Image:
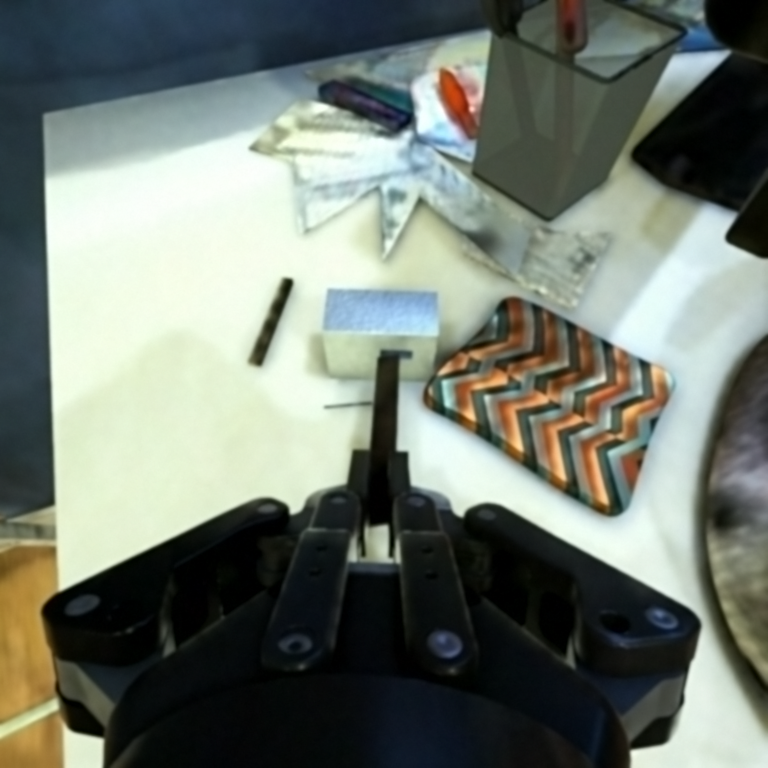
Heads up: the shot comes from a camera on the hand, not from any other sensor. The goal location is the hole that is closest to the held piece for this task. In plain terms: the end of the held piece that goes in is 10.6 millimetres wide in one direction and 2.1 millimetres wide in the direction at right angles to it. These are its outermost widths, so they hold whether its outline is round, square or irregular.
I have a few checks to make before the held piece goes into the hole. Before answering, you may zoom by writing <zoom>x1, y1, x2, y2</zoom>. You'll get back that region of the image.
<zoom>310, 290, 450, 430</zoom>
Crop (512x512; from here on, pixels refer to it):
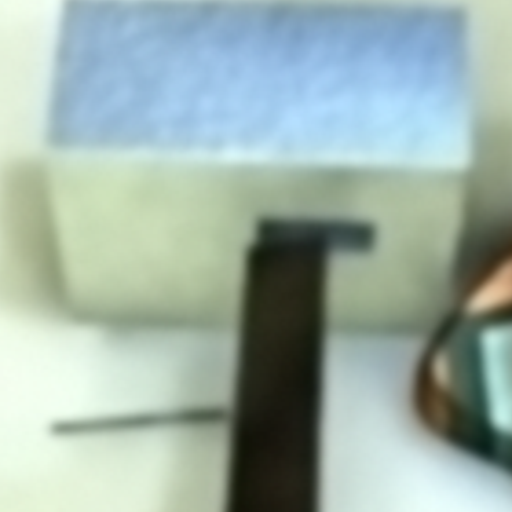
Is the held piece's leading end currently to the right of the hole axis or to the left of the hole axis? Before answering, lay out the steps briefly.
Leading end at x=287, y=244, hole at x=315, y=236
Gap along the axis ≈ 4.9 mm
Pushed straight in, it lands at x=288, y=213
Its miss has a component of 27.4 px to the left
Scale that way ≈ 7.57 px/mm
Offset = 27.4 / 7.57 = 3.6 mm
Answer: Left
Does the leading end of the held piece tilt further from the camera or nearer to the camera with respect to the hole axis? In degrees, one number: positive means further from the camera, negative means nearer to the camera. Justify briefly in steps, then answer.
Leading end at x=287, y=244
30 mm back along its center line: x=279, y=424
If it were straight, that would be at x=278, y=450
The difference has a component of 21.8 px nearer to the camera
At about 3.87 px/mm, that's 21.8 / 3.87 = 5.6 mm
Its rear end leans asin(5.6 / 30) = 11° that way, so its leading end points further from the camera
Answer: 11
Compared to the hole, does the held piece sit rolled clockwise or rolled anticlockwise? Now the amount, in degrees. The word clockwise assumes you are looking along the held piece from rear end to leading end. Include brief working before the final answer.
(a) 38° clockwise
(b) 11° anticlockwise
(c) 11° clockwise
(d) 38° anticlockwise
Across its leading end, its midline runs from x=247, y=248 to x=326, y=240
Matched to the hole, that would run from x=247, y=243 to x=327, y=246
So it's rolled about 11° anticlockwise
Answer: b
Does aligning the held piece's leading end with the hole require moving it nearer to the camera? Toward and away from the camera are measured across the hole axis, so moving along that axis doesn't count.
No
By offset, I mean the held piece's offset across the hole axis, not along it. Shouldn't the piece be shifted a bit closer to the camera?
No
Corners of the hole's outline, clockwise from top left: x=254, y=217, x=377, y=222, x=374, y=254, x=254, y=249
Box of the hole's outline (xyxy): [254, 217, 377, 254]
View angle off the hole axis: 56°
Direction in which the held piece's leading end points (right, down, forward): [0.04, -0.75, 0.66]
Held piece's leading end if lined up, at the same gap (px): x=314, y=267
